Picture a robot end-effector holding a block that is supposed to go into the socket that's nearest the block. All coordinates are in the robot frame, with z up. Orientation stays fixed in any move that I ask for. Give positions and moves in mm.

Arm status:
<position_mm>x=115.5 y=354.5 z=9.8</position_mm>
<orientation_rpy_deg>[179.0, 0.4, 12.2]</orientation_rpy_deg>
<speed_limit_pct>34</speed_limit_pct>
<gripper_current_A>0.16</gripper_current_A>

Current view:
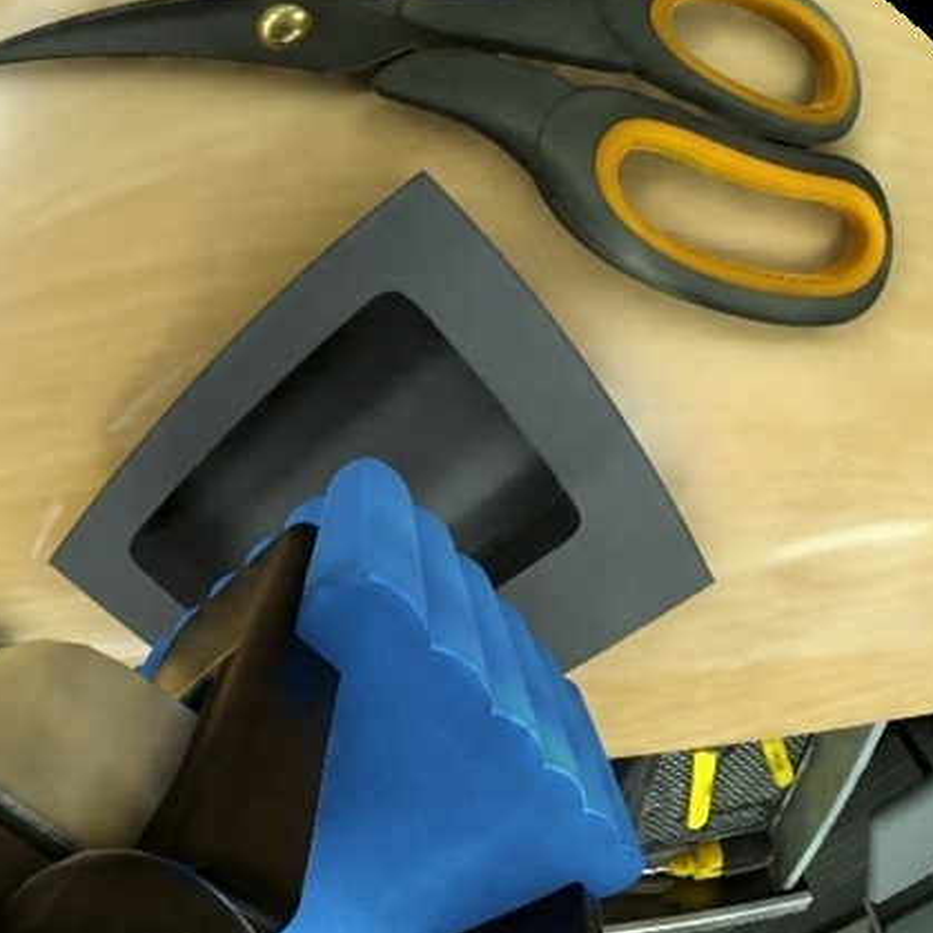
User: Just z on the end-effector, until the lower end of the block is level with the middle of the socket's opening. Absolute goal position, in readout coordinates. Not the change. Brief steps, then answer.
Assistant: Now at x=115.5 y=354.5 z=9.8
Move by x=0.0 y=0.0 z=-30.3
x: 115.5 + 0.0 = 115.5
y: 354.5 + 0.0 = 354.5
z: 9.8 - 30.3 = -20.5
Final answer: x=115.5 y=354.5 z=-20.5
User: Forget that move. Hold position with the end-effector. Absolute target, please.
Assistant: x=115.5 y=354.5 z=9.8
